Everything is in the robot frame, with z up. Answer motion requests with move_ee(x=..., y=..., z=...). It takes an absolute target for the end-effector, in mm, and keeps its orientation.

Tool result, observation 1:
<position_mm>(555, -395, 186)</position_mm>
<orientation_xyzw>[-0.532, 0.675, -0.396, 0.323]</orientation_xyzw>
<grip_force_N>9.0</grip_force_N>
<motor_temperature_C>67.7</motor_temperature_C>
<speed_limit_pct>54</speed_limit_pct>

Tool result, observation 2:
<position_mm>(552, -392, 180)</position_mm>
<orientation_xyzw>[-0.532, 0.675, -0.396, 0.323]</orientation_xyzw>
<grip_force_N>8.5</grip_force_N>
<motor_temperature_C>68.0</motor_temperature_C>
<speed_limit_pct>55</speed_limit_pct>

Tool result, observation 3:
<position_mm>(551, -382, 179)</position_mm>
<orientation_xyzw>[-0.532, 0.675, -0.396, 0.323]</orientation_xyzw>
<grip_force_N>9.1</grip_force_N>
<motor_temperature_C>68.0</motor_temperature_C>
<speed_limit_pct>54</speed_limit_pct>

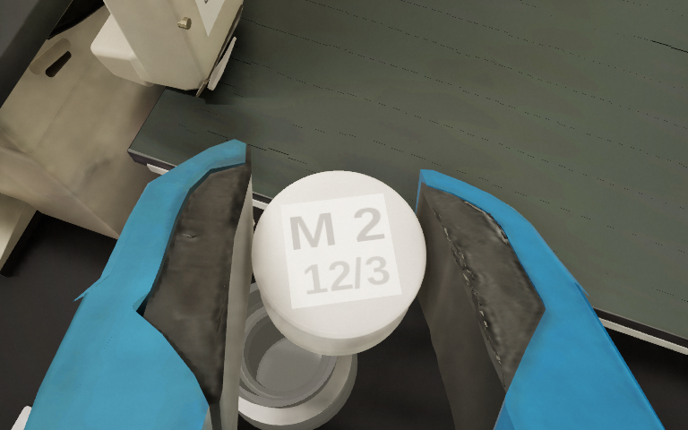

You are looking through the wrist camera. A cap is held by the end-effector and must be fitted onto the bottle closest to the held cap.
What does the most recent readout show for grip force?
9.1 N

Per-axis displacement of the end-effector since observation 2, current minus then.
(-1, 10, -1)

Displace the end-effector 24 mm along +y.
move_ee(x=551, y=-358, z=179)
